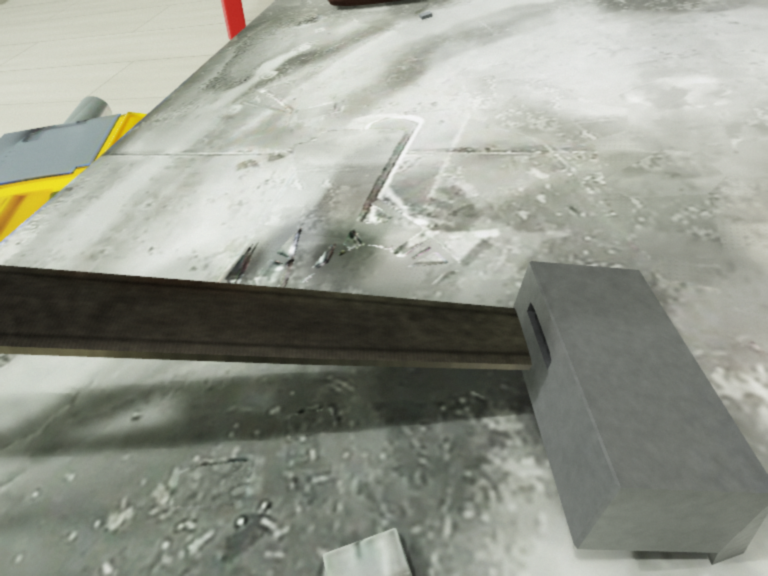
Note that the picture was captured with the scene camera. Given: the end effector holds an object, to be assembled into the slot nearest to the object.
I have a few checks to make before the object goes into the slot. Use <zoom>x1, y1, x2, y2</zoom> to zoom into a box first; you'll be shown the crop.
<zoom>290, 170, 590, 470</zoom>
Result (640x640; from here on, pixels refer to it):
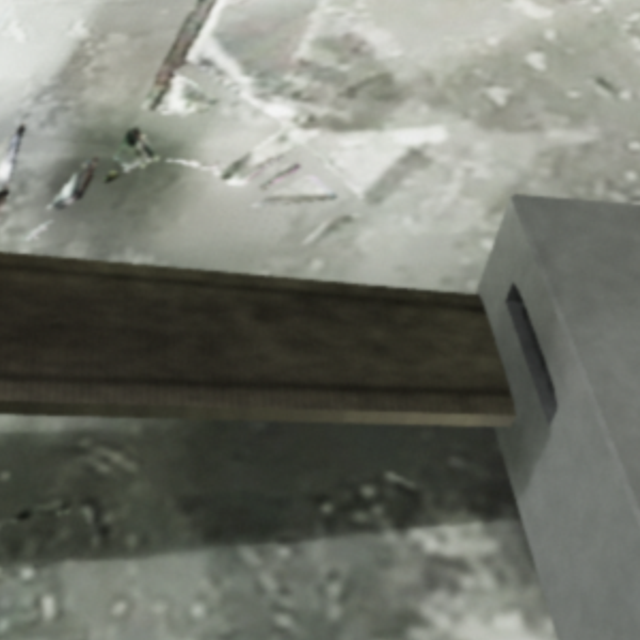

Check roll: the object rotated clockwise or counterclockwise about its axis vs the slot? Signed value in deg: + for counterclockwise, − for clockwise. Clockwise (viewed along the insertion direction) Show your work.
Across its leading end, its midline runs from (477, 298) to (514, 420)
Matched to the slot, that would run from (476, 301) to (515, 417)
So it's rolled about 3° clockwise
Answer: -3

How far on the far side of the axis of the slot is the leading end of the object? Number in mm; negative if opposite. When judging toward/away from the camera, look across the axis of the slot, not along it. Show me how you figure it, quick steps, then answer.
Leading end at (495, 356), slot at (531, 348)
Gap along the axis ≈ 4.5 mm
Pushed straight in, it lands at (536, 359)
Its miss has a component of 5.8 px to the near side
Scale that way ≈ 3.63 px/mm
Offset = 5.8 / 3.63 = 1.6 mm
Answer: -1.6

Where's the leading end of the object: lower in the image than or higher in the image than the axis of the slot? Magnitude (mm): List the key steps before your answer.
Leading end at (495, 356), slot at (531, 348)
Gap along the axis ≈ 4.5 mm
Pushed straight in, it lands at (536, 359)
Its miss has a component of 10.4 px toward the bottom of the picture
Scale that way ≈ 9.42 px/mm
Offset = 10.4 / 9.42 = 1.1 mm
Answer: 1.1 mm lower

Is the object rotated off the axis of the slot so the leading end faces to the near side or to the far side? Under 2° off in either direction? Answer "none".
none
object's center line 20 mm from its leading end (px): (309, 344)
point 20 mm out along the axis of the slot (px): (348, 335)
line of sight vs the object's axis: 69°
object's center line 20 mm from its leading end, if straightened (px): (308, 343)
